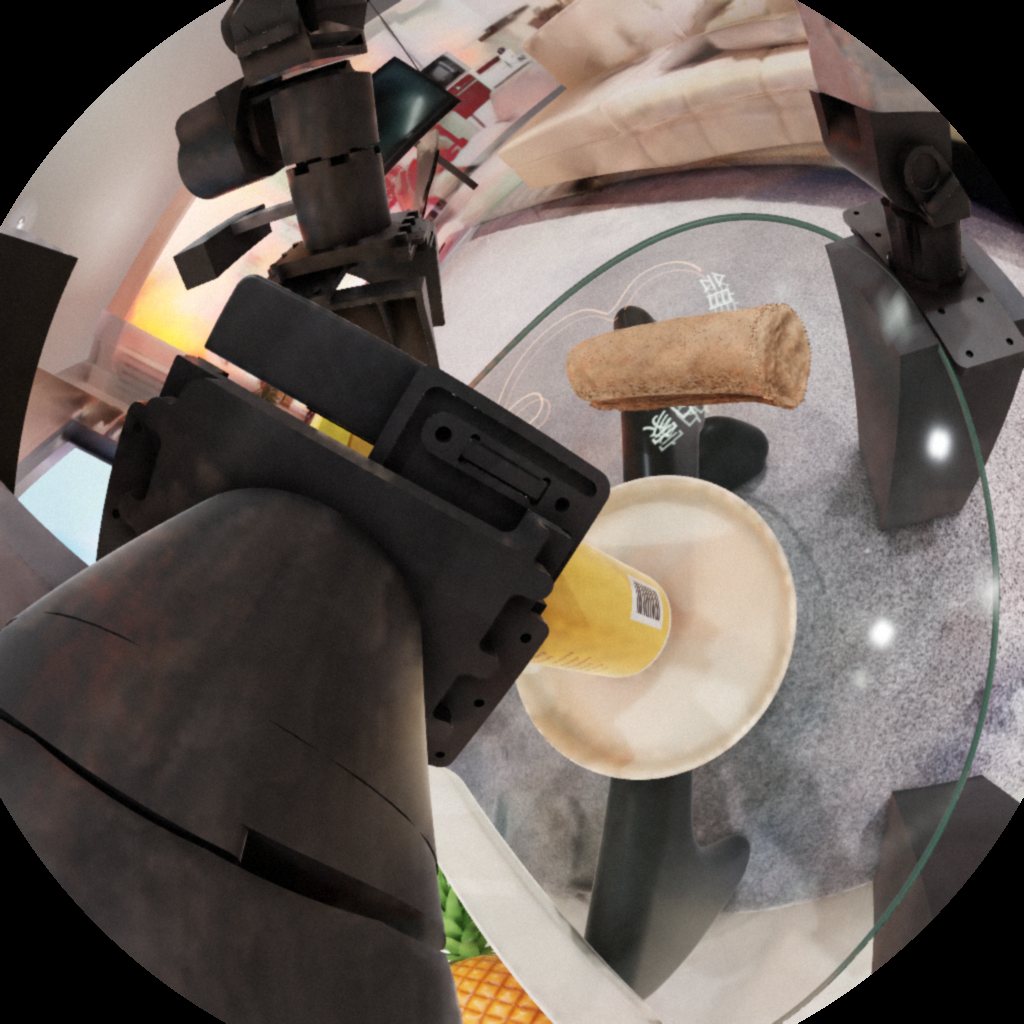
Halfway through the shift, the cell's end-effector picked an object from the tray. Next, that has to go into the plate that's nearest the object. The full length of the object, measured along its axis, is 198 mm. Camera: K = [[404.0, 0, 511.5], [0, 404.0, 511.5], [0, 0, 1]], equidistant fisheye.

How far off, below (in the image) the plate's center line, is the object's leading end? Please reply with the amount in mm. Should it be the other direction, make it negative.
3

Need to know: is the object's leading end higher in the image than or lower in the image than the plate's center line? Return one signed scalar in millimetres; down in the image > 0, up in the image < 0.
3

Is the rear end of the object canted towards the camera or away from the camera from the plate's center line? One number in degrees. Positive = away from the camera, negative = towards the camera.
4.9

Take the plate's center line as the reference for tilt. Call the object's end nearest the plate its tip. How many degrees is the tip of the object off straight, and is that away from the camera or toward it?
4.9°, toward the camera

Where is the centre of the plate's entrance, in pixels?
[629, 621]

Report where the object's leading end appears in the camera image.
[624, 624]

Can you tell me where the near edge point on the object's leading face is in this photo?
[668, 636]

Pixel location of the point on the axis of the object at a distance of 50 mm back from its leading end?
[571, 606]

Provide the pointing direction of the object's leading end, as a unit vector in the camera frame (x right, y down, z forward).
[0.74, 0.38, 0.55]

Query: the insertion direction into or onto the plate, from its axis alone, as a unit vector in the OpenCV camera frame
[0.70, 0.35, 0.62]

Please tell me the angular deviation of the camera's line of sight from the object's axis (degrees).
35.6°

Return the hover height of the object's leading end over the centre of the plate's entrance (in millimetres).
4 mm
